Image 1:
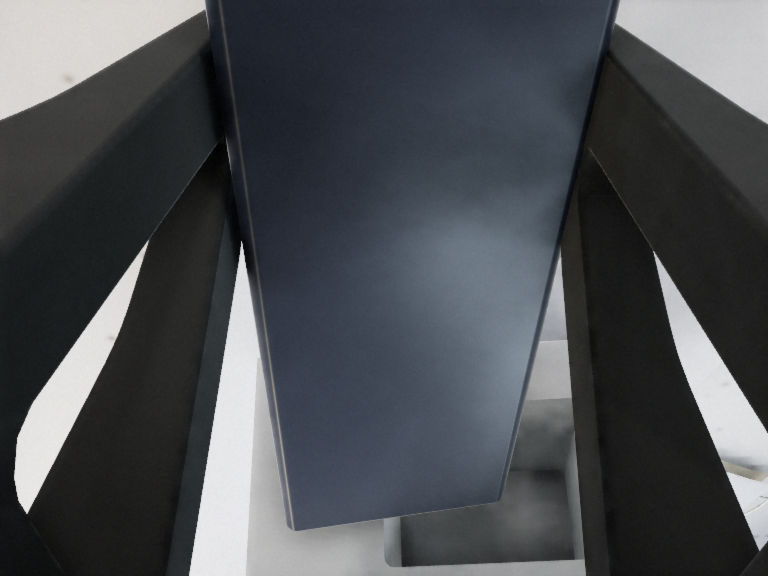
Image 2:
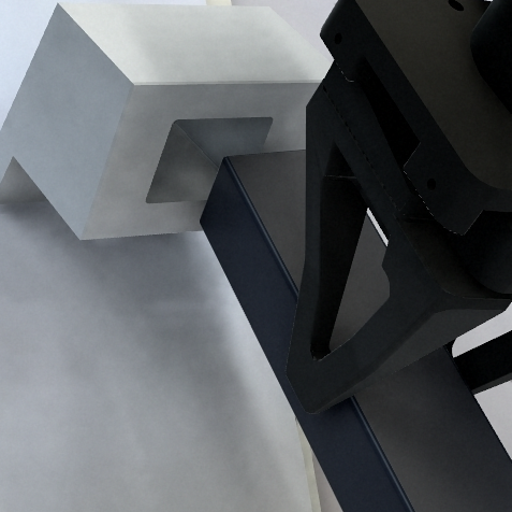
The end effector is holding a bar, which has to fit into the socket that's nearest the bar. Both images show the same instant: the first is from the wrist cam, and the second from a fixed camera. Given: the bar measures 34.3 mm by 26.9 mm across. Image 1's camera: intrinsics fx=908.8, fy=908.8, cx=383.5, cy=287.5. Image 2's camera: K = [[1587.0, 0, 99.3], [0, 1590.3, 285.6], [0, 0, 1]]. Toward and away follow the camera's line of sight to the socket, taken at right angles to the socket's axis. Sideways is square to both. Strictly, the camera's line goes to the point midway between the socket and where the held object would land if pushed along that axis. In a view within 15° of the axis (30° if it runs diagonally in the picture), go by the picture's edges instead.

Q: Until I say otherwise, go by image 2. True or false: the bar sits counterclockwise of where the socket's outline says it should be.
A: True.

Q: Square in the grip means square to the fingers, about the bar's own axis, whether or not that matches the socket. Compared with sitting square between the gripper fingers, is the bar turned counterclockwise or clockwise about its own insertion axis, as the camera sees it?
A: Counterclockwise

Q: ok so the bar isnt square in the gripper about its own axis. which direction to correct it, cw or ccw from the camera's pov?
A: cw

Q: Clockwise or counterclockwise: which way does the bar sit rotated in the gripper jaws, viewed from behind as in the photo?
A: Counterclockwise

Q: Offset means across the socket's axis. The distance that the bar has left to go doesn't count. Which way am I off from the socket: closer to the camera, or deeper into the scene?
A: Deeper into the scene.

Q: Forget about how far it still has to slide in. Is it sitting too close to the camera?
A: No

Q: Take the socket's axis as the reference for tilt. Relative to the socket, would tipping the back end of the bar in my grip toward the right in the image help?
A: Yes

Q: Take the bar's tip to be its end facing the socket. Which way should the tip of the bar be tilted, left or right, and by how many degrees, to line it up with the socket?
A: Left, 12 degrees

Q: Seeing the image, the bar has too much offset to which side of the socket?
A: The right

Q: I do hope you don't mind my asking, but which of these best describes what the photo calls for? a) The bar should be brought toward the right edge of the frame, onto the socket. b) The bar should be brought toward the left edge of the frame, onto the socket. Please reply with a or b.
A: b

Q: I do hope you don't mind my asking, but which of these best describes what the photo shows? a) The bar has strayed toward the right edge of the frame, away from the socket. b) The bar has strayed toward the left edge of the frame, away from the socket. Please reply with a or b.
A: a
